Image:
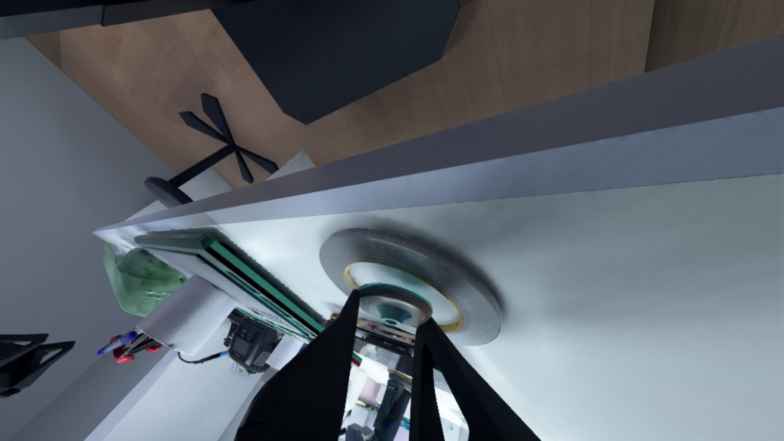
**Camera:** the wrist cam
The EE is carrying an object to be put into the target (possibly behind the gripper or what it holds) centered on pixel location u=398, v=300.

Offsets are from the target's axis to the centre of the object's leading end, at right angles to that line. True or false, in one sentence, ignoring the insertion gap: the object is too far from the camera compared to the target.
False, it is not too far from the camera.
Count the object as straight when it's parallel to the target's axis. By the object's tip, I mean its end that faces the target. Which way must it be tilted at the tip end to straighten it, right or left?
right
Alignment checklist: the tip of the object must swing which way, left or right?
right
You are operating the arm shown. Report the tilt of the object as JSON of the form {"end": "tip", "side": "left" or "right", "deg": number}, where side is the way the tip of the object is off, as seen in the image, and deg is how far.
{"end": "tip", "side": "left", "deg": 11}
